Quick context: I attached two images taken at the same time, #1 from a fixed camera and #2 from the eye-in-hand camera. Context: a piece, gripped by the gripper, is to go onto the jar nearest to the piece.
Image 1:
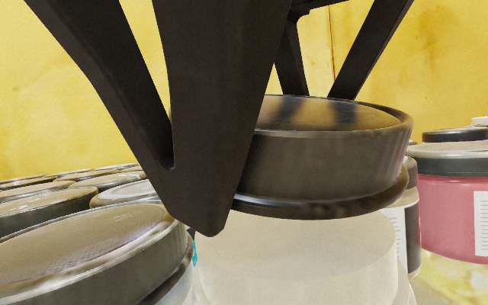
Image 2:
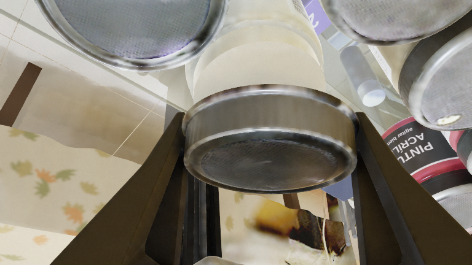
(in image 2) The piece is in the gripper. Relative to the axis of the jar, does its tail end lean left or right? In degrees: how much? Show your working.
Leading end at [268, 134]
10 mm back along its center line: [268, 156]
If it were straight, that would be at [271, 152]
The difference has a component of 4.3 px left
At about 2.53 px/mm, that's 4.3 / 2.53 = 1.7 mm
Its tail end leans asin(1.7 / 10) = 10° that way, so its leading end points right
Answer: 10° left
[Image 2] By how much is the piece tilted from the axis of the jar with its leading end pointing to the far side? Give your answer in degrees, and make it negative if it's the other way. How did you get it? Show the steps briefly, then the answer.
Leading end at [268, 134]
10 mm back along its center line: [268, 156]
If it were straight, that would be at [271, 152]
The difference has a component of 4.1 px to the far side
At about 1.6 px/mm, that's 4.1 / 1.6 = 2.6 mm
Its tail end leans asin(2.6 / 10) = 15° that way, so its leading end points to the near side
Answer: -15
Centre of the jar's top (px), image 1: [285, 217]
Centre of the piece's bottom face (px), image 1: [277, 150]
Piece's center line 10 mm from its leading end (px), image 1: [279, 121]
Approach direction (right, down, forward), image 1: [0.12, 0.99, 0.09]
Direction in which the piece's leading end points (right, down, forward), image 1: [-0.02, 0.93, 0.36]
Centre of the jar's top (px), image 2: [259, 99]
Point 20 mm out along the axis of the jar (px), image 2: [265, 130]
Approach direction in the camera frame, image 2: [-0.08, -0.72, 0.69]
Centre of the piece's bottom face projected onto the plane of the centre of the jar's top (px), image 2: [261, 97]
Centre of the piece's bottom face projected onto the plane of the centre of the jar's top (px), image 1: [284, 216]
